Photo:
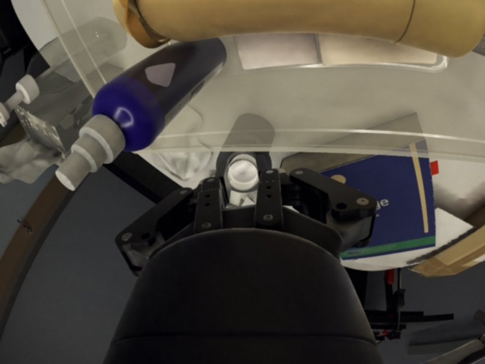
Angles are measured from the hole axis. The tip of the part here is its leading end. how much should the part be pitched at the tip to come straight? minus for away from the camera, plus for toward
+10°
